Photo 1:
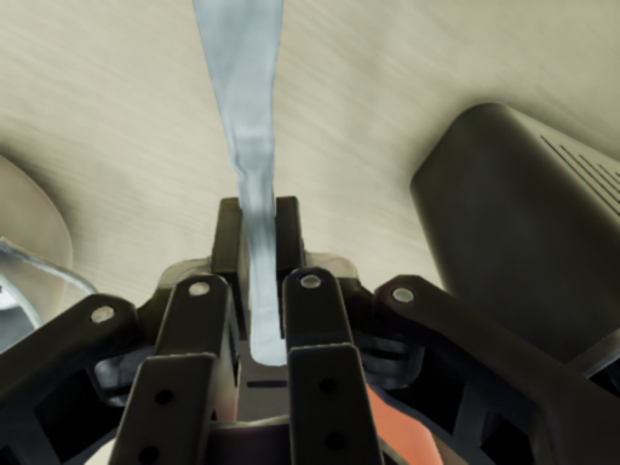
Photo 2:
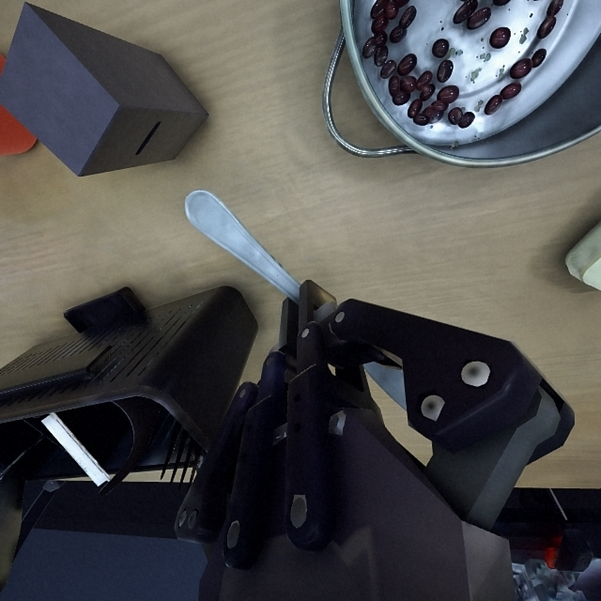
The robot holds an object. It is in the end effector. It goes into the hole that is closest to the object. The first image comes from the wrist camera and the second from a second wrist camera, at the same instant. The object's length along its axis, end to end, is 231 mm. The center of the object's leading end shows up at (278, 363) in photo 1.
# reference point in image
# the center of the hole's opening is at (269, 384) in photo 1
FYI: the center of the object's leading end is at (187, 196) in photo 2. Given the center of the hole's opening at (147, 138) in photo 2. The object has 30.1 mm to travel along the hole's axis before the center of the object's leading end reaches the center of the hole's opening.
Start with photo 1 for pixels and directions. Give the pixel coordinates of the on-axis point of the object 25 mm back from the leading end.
(274, 331)

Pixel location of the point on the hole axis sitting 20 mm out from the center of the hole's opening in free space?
(273, 360)

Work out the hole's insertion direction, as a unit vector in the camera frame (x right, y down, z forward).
[-0.14, 0.74, 0.66]

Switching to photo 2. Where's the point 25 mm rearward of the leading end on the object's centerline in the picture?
(228, 232)

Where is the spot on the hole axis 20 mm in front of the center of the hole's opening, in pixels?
(180, 174)

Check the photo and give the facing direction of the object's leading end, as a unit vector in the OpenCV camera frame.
[-0.73, -0.65, -0.20]

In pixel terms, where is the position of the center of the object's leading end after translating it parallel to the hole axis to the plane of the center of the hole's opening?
(135, 141)

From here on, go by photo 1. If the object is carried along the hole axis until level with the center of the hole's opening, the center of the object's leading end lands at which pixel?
(272, 399)

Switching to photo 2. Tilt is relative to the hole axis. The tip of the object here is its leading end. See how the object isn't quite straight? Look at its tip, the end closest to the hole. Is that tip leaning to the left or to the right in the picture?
Left

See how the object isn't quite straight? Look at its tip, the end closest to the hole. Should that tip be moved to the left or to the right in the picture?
Right

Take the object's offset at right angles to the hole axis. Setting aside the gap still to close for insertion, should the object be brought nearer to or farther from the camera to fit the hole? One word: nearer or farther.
farther

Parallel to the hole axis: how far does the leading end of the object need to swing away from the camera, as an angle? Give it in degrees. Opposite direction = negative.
-8.1

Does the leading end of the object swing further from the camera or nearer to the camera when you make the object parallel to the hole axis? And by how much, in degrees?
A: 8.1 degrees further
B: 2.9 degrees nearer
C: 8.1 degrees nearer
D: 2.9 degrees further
C
